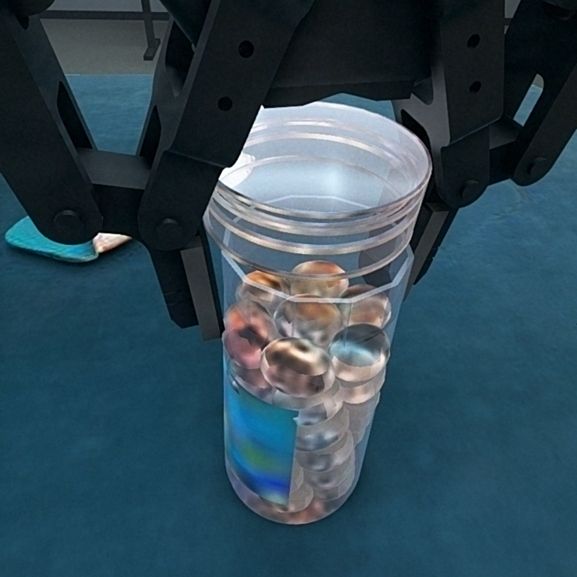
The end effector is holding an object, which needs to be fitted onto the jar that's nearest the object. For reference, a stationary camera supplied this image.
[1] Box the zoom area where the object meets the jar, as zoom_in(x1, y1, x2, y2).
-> zoom_in(200, 10, 560, 370)
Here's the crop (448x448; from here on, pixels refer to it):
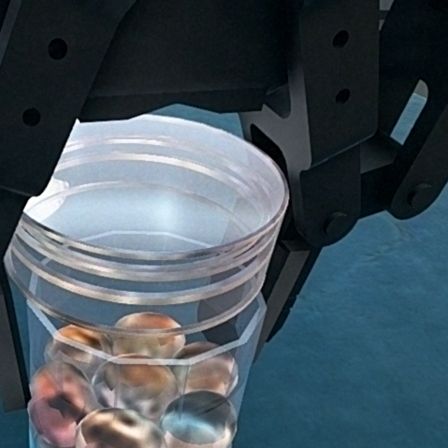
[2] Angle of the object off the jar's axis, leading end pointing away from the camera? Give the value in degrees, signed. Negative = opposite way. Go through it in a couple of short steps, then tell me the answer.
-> If it were straight, the object would be seen about 60° from end-on
It's seen about 55° from end-on
Its upper end leans 60 - 55 = 5° closer to the camera, so its leading end points farther from the camera
Answer: 5
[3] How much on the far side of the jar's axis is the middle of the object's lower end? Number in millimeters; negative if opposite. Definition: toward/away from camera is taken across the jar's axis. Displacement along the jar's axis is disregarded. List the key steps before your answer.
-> Leading end at (134,249), jar at (145,287)
Gap along the axis ≈ 3.9 mm
Pushed straight on, it lands at (133,265)
Its miss has a component of 20.8 px farther from the camera
Scale that way ≈ 2.57 px/mm
Offset = 20.8 / 2.57 = 8.1 mm
Answer: 8.1
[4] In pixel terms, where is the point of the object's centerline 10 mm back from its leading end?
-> (138,208)
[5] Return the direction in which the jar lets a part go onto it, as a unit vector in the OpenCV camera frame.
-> [-0.03, 0.76, 0.64]
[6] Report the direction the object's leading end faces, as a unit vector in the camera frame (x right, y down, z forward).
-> [-0.04, 0.71, 0.70]
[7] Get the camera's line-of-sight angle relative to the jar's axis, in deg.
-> 56
